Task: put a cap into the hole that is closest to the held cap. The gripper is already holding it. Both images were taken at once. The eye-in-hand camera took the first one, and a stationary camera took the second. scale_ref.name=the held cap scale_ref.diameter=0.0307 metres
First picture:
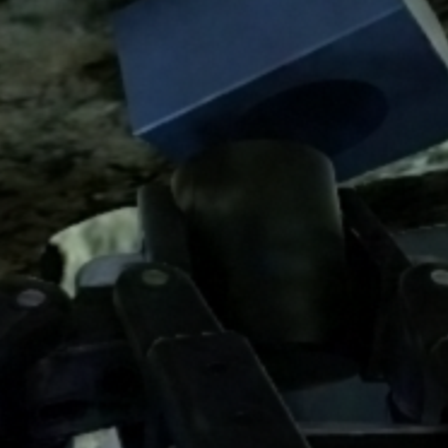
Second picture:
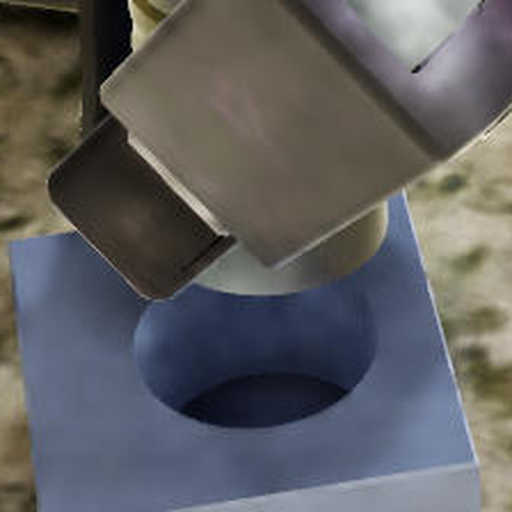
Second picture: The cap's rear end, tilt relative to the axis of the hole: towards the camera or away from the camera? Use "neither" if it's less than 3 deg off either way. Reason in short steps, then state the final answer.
Leading end at (267, 223)
10 mm back along its center line: (264, 158)
If it were straight, that would be at (261, 165)
The difference has a component of 6.6 px away from the camera
At about 5.25 px/mm, that's 6.6 / 5.25 = 1.3 mm
Its rear end leans asin(1.3 / 10) = 7° that way, so its leading end points towards the camera
Final answer: away
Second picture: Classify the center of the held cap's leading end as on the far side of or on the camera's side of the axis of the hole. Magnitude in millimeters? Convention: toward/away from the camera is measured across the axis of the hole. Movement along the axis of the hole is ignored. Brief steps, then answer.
The second picture: leading end at (267, 223), hole at (256, 338)
The first picture: leading end at (251, 178), hole at (307, 126)
Let g be the gap along the axis, d the offset away from the second picture's camera, and s the offset to the right in the second picture
s ≈ 3.1 mm
In the second picture it looks 14.4 mm out along the axis: 0.71 g + 0.7 d = 14.4
In the first picture it looks -13.1 mm across the axis (right is positive): -0.98 d - 0.2 s = -13.1
Solving: g = 7.7 mm, d = 12.7 mm
Final answer: far side, 12.7 mm
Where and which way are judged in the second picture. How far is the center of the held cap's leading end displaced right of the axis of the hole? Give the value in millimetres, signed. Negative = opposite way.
3.1
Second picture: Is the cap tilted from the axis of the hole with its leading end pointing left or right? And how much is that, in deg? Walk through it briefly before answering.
Leading end at (267, 223)
10 mm back along its center line: (264, 158)
If it were straight, that would be at (261, 165)
The difference has a component of 3.8 px right
At about 7.94 px/mm, that's 3.8 / 7.94 = 0.5 mm
Its rear end leans asin(0.5 / 10) = 3° that way, so its leading end points left
Final answer: left, 3 deg
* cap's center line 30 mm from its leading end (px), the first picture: (267, 330)
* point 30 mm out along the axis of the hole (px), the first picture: (353, 269)
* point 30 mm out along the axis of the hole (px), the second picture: (235, 160)
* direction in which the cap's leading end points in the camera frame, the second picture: [0.02, 0.77, 0.64]
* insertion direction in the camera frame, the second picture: [0.06, 0.68, 0.73]
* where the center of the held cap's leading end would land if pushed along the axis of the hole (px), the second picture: (272, 267)
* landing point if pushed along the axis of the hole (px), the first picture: (242, 144)
